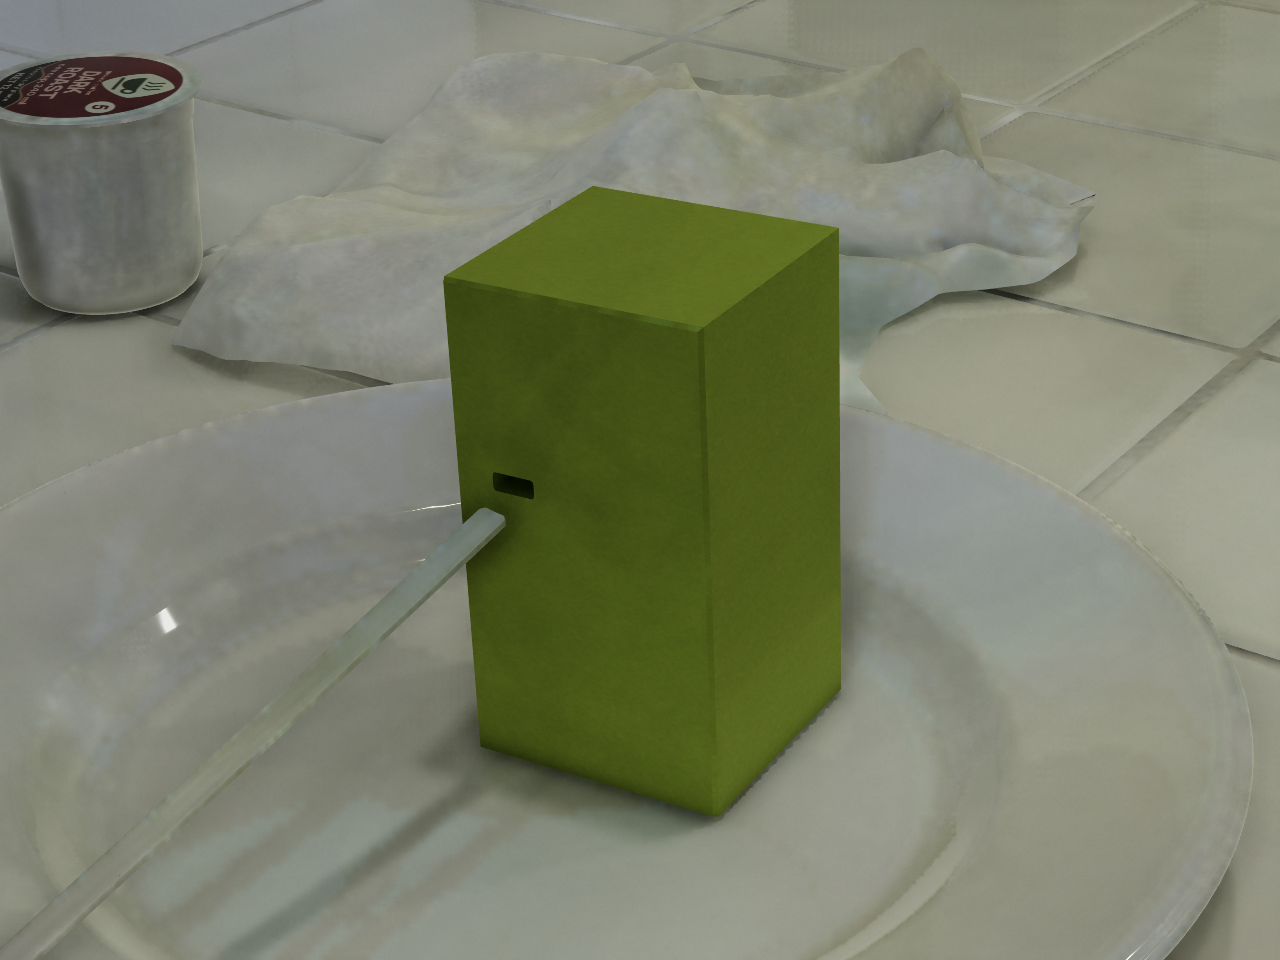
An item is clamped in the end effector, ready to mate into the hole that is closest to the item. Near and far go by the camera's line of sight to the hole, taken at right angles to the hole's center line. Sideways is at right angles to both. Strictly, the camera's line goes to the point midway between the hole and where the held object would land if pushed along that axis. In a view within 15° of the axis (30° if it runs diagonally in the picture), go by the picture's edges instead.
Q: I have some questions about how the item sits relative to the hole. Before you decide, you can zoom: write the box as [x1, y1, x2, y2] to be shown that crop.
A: [310, 390, 560, 640]
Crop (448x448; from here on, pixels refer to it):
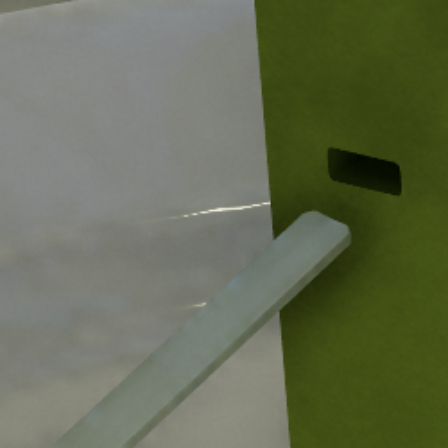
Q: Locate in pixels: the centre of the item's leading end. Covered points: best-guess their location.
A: (331, 223)
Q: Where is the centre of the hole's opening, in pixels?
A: (364, 171)
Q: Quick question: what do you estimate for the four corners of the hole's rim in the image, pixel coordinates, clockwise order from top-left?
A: (326, 146), (399, 163), (402, 197), (329, 179)
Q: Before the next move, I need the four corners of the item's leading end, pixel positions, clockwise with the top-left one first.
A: (307, 207), (354, 229), (356, 240), (309, 218)
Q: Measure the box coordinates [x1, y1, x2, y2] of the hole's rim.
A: [326, 146, 402, 197]
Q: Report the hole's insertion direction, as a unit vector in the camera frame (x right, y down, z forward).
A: [0.51, -0.41, 0.76]
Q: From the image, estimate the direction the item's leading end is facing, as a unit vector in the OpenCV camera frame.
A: [0.61, -0.57, 0.55]
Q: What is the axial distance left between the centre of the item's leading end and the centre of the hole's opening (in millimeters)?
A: 4
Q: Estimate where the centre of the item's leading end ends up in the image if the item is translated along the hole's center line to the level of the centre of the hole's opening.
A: (360, 202)
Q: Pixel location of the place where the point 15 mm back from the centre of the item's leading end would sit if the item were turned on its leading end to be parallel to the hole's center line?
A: (223, 305)
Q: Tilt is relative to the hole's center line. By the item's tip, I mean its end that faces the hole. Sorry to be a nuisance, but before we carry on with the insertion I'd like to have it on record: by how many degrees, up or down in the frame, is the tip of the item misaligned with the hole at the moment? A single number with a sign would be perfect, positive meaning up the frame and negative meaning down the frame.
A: +4.7°
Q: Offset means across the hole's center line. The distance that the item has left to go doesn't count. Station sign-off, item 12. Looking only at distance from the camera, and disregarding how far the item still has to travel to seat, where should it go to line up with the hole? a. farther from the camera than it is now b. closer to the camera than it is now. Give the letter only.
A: b
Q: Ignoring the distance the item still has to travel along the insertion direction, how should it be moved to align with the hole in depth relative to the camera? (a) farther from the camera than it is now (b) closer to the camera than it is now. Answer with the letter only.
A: b
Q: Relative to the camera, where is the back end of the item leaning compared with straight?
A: Away from the camera
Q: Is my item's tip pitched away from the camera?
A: No.
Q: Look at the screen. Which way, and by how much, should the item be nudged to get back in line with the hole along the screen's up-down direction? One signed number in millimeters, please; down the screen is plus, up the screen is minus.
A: -2 mm
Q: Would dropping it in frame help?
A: No
